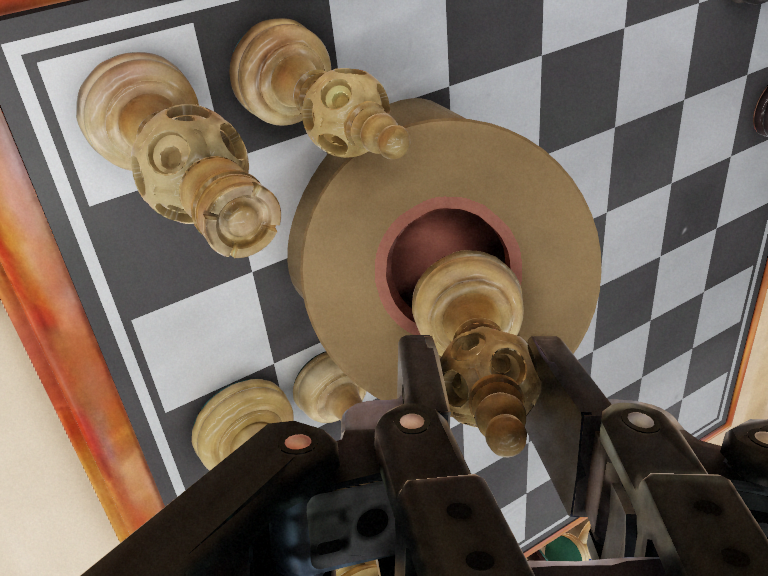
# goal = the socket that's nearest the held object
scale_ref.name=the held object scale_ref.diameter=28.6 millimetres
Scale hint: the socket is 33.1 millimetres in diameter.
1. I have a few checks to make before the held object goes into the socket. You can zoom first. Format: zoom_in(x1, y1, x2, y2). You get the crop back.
zoom_in(348, 50, 768, 470)
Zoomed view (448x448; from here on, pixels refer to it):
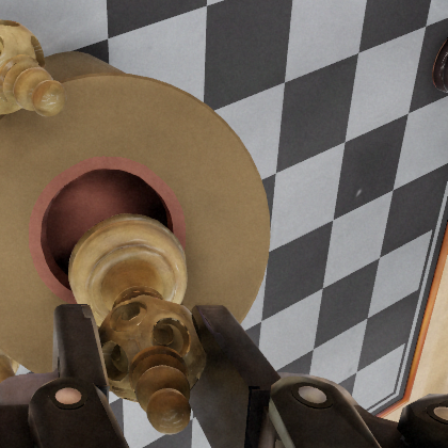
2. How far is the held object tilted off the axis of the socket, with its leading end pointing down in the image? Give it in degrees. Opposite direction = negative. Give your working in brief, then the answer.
Leading end at [126, 268]
50 mm back along its center line: [157, 366]
If it were straight, that would be at [133, 304]
The difference has a component of 63.5 px down in the image
At about 5.34 px/mm, that's 63.5 / 5.34 = 11.9 mm
Its rear end leans asin(11.9 / 50) = 14° that way, so its leading end points up in the image
Answer: -14
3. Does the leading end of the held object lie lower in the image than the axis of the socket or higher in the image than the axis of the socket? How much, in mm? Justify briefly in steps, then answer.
Leading end at [126, 268], socket at [107, 235]
Gap along the axis ≈ 5.2 mm
Pushed straight in, it lands at [126, 265]
Its miss has a component of 29.8 px down in the image
Scale that way ≈ 3.98 px/mm
Offset = 29.8 / 3.98 = 7.5 mm
Answer: 7.5 mm lower
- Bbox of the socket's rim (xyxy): [40, 169, 172, 301]
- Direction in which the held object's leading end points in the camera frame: [-0.01, -0.35, 0.94]
